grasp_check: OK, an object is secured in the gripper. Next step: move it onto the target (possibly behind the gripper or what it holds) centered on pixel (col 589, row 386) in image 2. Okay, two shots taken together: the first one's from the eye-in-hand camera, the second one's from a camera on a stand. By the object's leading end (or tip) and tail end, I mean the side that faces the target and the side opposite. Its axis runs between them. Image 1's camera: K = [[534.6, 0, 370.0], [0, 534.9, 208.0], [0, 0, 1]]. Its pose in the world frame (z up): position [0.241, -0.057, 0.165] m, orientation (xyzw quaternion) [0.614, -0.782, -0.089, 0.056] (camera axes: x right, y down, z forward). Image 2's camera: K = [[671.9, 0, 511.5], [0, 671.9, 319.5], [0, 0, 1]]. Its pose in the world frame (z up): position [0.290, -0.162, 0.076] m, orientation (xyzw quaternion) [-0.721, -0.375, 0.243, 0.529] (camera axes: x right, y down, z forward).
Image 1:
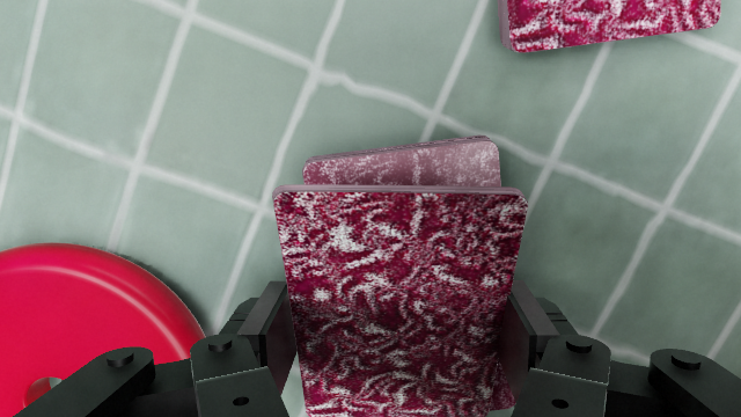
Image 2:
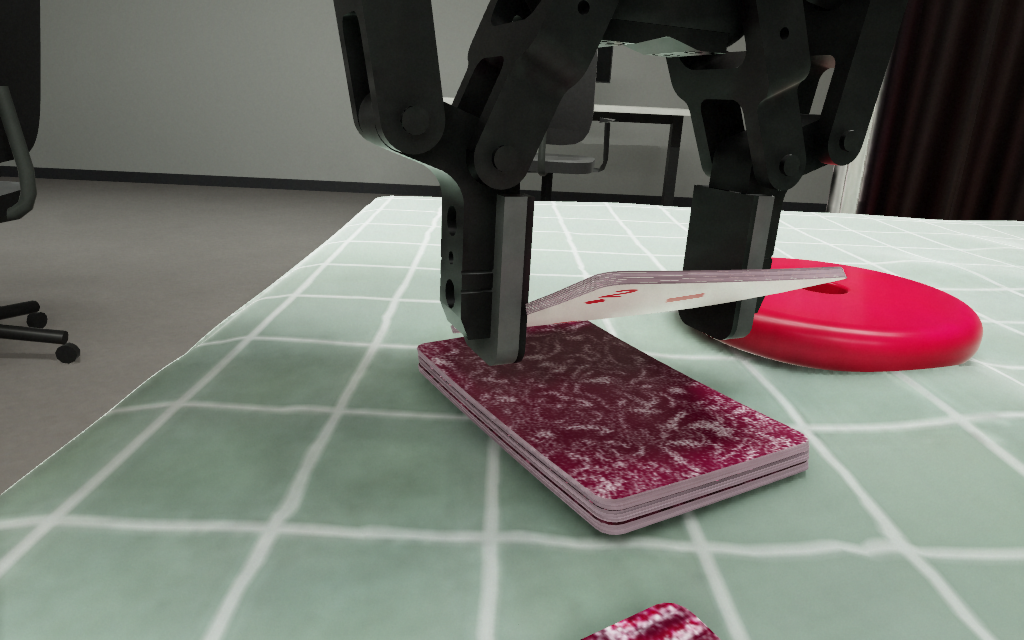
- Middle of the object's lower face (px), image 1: (396, 315)
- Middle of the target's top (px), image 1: (414, 290)
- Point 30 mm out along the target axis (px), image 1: (421, 333)
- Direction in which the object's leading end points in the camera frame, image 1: [0.04, -0.59, 0.81]
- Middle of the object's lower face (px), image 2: (617, 313)
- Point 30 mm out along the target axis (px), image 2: (599, 269)
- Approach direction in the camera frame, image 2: [-0.05, 0.95, 0.32]
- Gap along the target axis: 18.6 mm
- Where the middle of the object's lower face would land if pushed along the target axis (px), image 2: (610, 383)
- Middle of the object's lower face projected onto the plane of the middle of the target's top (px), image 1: (394, 291)
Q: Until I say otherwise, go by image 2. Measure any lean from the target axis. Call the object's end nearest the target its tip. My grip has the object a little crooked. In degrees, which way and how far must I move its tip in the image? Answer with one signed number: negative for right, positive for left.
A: 12°
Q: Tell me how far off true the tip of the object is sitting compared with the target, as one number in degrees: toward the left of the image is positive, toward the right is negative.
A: -12°
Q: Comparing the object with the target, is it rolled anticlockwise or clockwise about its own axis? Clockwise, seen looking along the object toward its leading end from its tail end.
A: Clockwise
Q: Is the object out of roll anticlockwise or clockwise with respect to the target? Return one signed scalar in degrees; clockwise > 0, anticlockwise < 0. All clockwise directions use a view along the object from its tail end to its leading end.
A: 6
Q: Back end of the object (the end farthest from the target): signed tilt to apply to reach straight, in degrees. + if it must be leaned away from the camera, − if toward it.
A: -21°
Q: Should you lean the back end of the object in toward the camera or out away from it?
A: toward
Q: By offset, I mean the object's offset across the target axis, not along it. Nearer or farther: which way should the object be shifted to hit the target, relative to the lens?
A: Nearer
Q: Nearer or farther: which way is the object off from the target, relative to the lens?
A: Farther
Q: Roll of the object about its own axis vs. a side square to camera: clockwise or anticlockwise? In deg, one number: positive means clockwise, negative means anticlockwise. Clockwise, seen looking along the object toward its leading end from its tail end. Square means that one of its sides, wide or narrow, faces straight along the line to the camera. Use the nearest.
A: -32
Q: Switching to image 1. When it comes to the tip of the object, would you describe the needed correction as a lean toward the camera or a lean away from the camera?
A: Away
